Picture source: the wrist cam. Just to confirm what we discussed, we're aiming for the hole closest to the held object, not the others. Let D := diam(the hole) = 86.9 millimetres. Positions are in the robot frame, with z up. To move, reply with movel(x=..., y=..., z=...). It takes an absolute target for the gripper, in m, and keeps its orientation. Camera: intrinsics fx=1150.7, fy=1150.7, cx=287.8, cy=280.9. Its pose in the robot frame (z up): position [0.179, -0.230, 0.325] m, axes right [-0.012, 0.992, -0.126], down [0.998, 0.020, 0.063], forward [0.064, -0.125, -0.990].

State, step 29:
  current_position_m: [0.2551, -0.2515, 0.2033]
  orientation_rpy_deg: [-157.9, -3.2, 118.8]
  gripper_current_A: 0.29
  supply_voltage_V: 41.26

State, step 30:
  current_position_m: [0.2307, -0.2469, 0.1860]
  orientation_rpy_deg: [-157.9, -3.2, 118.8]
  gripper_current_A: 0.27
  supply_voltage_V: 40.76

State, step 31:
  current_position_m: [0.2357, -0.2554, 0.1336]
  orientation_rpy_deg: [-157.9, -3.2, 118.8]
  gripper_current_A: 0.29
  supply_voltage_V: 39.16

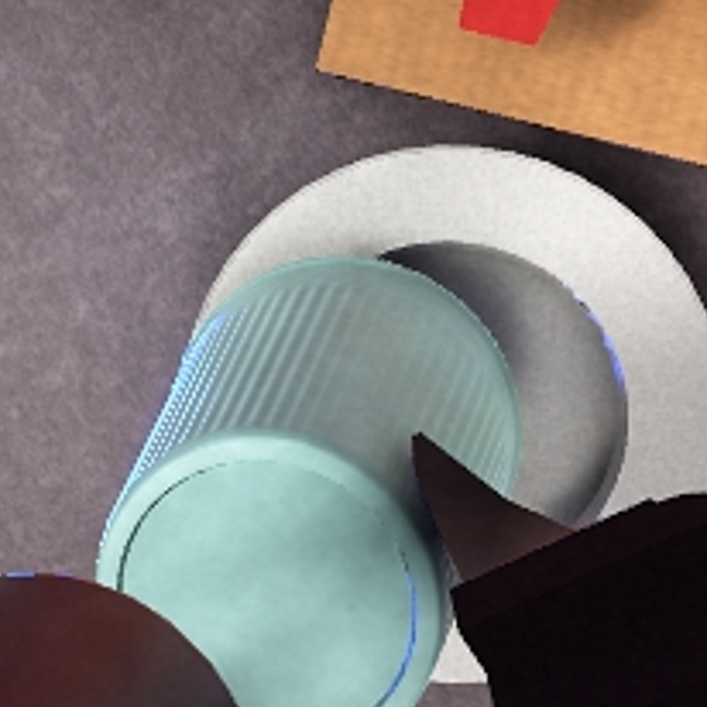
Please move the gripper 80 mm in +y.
movel(x=0.2357, y=-0.1754, z=0.1336)

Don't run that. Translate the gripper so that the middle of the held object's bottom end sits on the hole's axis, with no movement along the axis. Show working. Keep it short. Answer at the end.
Now at [0.2357, -0.2554, 0.1336]
Move by [-0.0023, 0.0249, 0.0000]
x: 0.2357 - 0.0023 = 0.2334
y: -0.2554 + 0.0249 = -0.2305
z: 0.1336 + 0.0000 = 0.1336
So: movel(x=0.2334, y=-0.2305, z=0.1336)

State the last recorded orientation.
[-157.9, -3.2, 118.8]
